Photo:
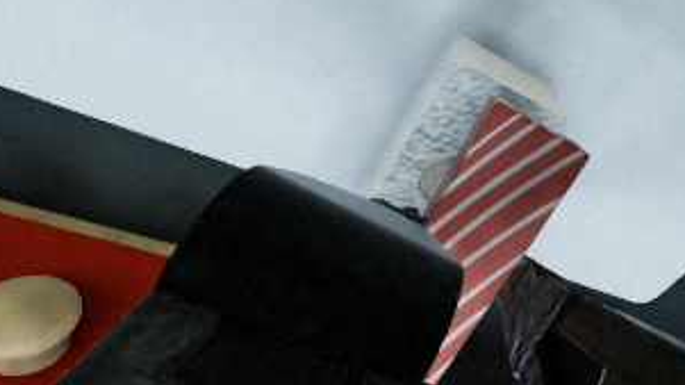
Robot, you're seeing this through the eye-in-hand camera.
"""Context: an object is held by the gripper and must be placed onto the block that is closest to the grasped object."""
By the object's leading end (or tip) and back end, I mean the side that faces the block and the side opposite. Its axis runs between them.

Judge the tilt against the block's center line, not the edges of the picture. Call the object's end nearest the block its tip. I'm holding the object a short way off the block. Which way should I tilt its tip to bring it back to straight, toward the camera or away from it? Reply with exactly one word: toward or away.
toward
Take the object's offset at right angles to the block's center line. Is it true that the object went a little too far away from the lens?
Yes
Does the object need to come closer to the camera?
Yes.
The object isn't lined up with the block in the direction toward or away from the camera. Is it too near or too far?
Too far
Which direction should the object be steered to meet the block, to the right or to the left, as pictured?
It should be steered to the left.
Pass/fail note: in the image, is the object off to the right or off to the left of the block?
Off to the right
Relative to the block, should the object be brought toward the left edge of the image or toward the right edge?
It should be brought toward the left edge.
